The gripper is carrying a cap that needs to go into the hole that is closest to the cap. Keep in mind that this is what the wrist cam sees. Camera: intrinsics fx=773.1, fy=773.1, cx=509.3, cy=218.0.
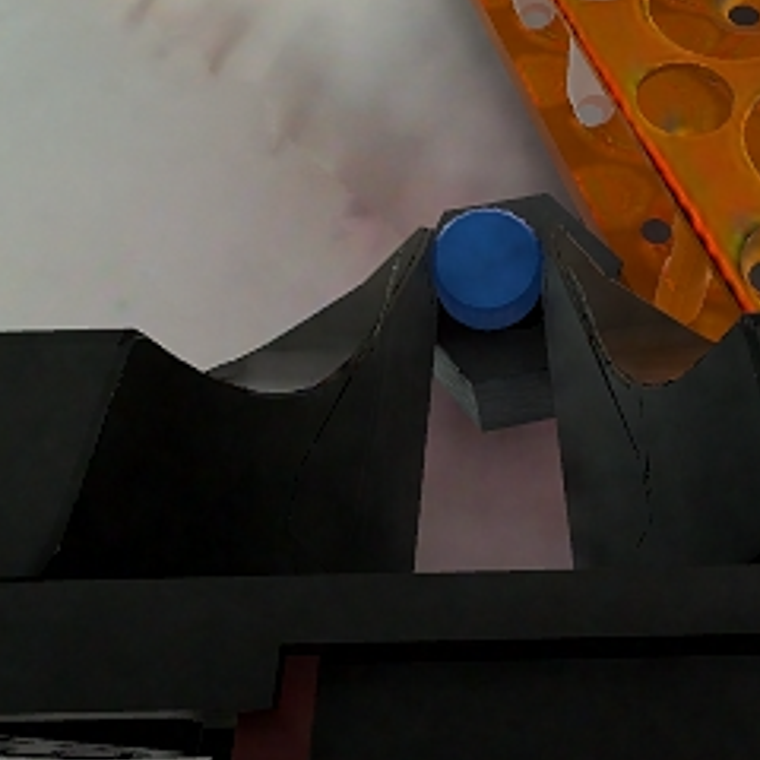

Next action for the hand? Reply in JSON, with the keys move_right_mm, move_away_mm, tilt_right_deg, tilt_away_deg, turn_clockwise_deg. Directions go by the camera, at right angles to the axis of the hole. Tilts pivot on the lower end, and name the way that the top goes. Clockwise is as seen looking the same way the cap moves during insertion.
{"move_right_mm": 4.6, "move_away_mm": 0.0, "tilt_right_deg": 0, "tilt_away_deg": 13, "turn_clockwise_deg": 0}

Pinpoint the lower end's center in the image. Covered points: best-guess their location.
(489, 276)

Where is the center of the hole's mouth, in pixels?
(512, 280)

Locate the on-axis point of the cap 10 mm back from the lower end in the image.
(487, 262)

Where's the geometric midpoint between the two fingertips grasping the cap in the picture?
(485, 218)

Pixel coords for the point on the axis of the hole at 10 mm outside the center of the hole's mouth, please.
(510, 255)

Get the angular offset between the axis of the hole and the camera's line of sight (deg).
29°

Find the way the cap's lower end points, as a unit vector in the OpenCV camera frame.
[0.01, 0.34, 0.94]

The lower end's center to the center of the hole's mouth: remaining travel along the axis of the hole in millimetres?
3 mm

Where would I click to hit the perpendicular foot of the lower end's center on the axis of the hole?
(512, 274)

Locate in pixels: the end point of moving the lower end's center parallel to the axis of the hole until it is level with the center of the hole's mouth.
(489, 282)

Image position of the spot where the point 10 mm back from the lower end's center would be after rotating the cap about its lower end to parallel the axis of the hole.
(485, 251)
